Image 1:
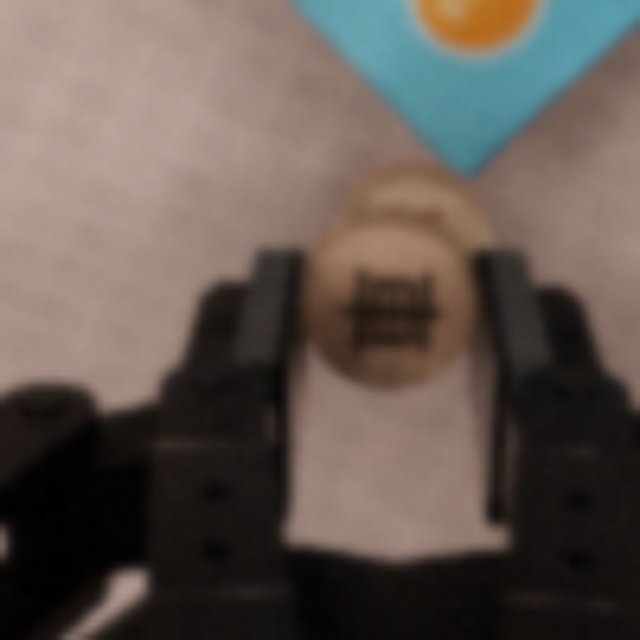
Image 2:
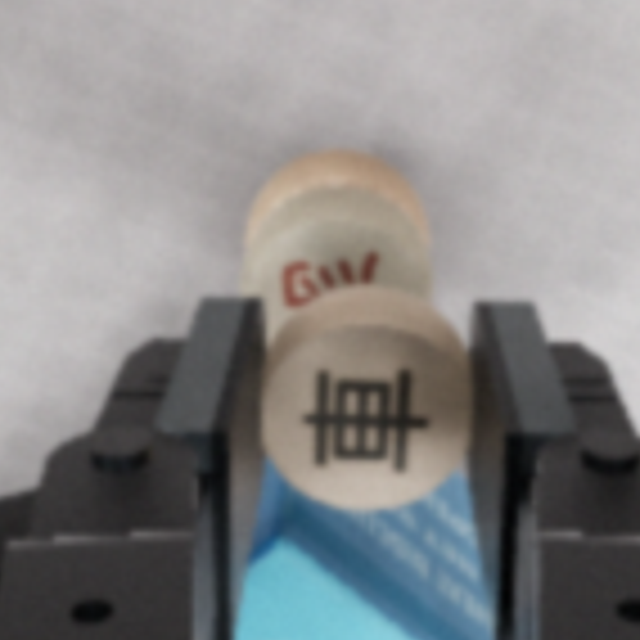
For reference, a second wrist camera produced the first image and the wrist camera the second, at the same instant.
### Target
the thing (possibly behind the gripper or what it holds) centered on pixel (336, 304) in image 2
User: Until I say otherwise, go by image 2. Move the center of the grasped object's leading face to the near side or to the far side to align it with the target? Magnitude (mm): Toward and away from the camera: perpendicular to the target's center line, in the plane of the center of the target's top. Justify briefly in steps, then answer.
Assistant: Image 2: leading end at (367, 376), target at (336, 304)
Image 1: leading end at (388, 285), target at (413, 259)
Let g be the gap along the axis, d the offset away from image 2's camera, and s the offset to the right in image 2
s ≈ 3.8 mm
In image 2 it looks 8.5 mm out along the axis: 0.5 g + 0.86 d - 0.02 s = 8.5
In image 1 it looks 3.6 mm out along the axis: 0.24 g - 0.97 d - 0.05 s = 3.6
Solving: g = 16.7 mm, d = 0.2 mm
=> near side, 0.2 mm

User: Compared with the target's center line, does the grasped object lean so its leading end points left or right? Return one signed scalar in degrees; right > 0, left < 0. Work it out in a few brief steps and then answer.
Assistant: Leading end at (367, 376)
10 mm back along its center line: (366, 418)
If it were straight, that would be at (368, 425)
The difference has a component of 1.9 px left
At about 8.98 px/mm, that's 1.9 / 8.98 = 0.2 mm
Its tail end leans asin(0.2 / 10) = 1° that way, so its leading end points right
=> +1

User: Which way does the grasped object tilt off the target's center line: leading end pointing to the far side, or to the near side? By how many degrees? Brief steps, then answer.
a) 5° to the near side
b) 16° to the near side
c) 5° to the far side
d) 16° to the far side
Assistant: If it were straight, the grasped object would be seen about 33° from end-on
It's seen about 28° from end-on
Its tail end leans 33 - 28 = 5° to the near side, so its leading end points to the far side
=> c
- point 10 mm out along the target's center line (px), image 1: (414, 275)
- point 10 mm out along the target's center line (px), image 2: (336, 345)
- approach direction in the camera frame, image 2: [-0.06, -0.44, 0.89]
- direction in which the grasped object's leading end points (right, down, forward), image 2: [-0.04, -0.35, 0.93]
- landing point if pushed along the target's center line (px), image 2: (366, 305)
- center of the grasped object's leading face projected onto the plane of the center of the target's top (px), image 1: (389, 257)

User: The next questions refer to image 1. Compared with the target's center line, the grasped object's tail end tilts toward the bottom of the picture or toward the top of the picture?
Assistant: down
